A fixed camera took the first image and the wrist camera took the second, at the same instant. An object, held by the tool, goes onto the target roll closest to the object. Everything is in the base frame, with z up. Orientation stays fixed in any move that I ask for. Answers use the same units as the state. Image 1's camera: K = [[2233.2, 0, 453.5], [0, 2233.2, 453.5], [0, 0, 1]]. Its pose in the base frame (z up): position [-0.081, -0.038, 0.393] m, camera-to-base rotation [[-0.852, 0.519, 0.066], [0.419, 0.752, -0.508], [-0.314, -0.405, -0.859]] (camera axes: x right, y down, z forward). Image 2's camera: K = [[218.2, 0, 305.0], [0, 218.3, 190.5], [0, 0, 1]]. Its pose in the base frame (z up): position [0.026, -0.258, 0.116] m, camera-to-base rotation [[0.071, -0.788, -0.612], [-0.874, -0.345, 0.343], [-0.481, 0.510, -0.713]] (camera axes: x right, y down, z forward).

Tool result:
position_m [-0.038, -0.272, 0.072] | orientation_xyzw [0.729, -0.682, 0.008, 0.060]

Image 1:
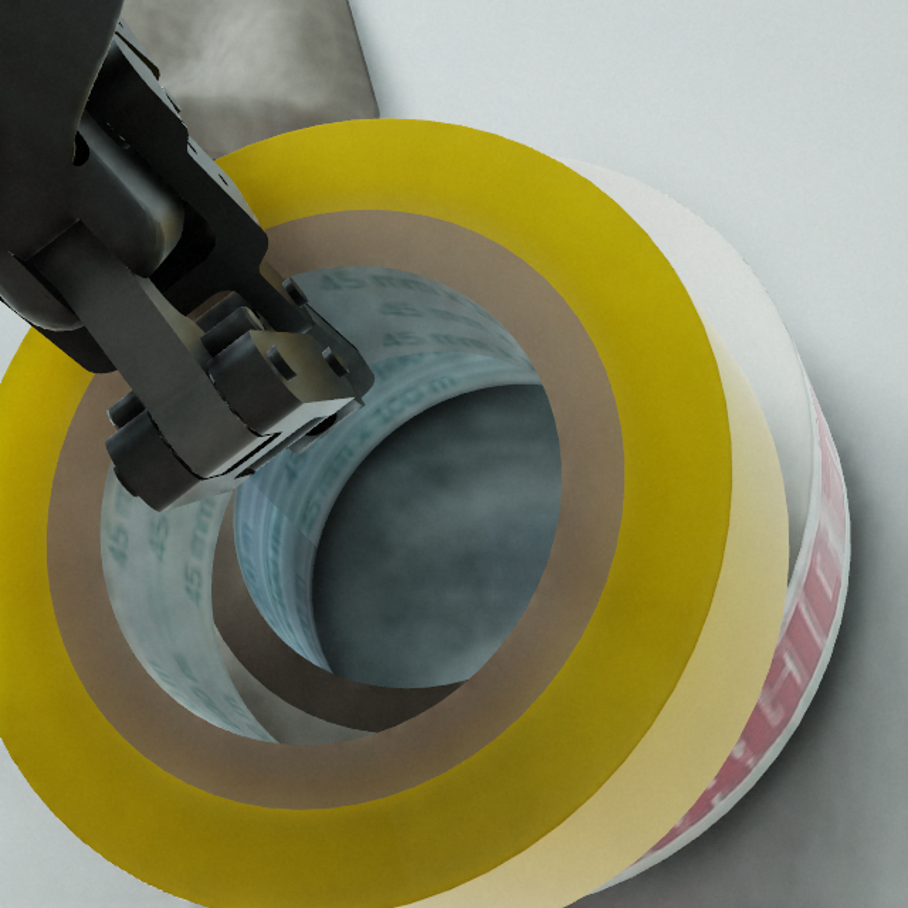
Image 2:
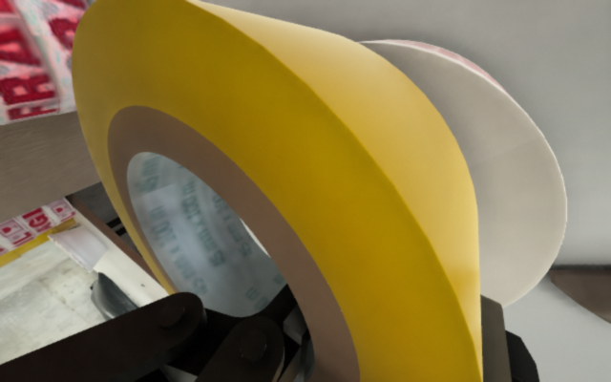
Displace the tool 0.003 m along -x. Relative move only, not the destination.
[-0.003, 0.000, 0.000]

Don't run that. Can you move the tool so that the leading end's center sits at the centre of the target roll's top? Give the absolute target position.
[-0.045, -0.293, 0.056]
